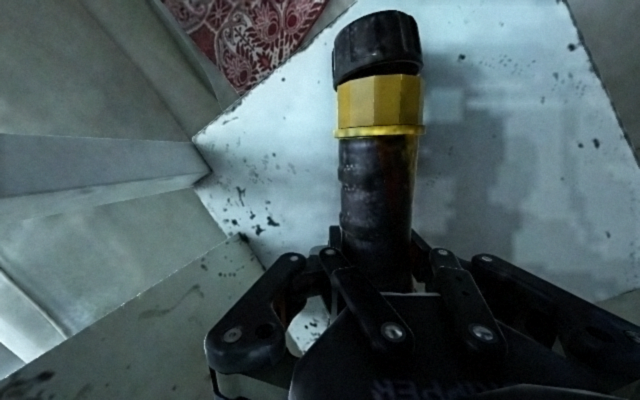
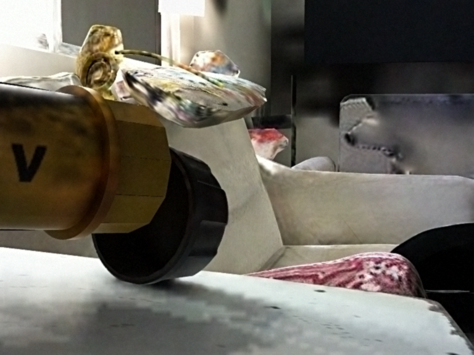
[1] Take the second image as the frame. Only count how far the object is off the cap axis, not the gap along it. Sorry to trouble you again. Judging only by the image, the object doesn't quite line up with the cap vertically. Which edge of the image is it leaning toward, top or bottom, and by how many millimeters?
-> Top, 15.1 mm
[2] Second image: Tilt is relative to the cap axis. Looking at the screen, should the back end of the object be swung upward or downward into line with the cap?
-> upward
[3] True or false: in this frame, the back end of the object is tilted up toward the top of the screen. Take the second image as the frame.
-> False
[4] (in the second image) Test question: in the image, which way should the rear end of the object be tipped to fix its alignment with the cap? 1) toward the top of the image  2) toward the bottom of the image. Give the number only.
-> 1
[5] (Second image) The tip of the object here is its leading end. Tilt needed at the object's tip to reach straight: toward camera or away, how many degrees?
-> Away, 7°
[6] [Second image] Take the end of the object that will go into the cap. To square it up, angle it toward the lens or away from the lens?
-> Away from the lens
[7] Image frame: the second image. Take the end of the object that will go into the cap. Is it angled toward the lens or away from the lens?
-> Toward the lens
